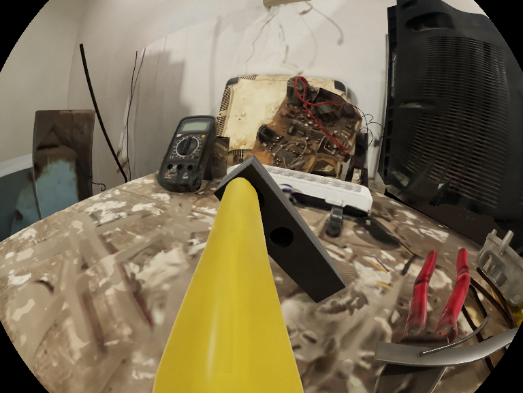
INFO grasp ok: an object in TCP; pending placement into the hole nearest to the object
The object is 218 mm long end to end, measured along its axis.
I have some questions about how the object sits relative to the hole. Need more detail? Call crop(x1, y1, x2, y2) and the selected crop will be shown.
crop(150, 140, 280, 270)
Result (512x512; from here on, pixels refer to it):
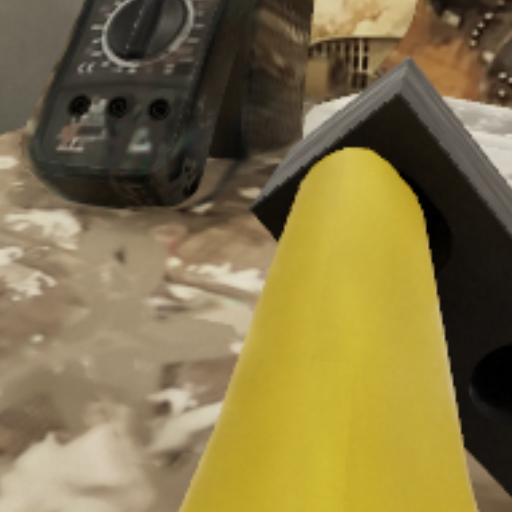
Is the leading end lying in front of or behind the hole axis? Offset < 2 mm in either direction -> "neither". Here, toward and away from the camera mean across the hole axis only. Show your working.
Leading end at [361, 202], hole at [388, 231]
Gap along the axis ≈ 2.6 mm
Pushed straight in, it lands at [363, 195]
Its miss has a component of 29.7 px toward the viewer
Scale that way ≈ 7.57 px/mm
Offset = 29.7 / 7.57 = 3.9 mm
=> In front
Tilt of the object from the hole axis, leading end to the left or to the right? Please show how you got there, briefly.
Leading end at [361, 202]
30 mm back along its center line: [352, 326]
If it were straight, that would be at [328, 316]
The difference has a component of 25.1 px to the right
At about 11.77 px/mm, that's 25.1 / 11.77 = 2.1 mm
Its back end leans asin(2.1 / 30) = 4° that way, so its leading end points to the left
=> Left
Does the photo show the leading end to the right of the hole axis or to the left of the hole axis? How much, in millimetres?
Left, 3.9 mm
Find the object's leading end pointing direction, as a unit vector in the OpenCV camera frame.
[-0.06, -0.38, 0.92]
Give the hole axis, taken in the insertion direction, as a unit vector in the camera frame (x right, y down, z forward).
[0.00, -0.35, 0.94]
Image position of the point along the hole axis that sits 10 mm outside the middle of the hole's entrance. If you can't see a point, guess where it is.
[382, 263]
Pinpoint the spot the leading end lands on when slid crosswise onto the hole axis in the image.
[386, 239]
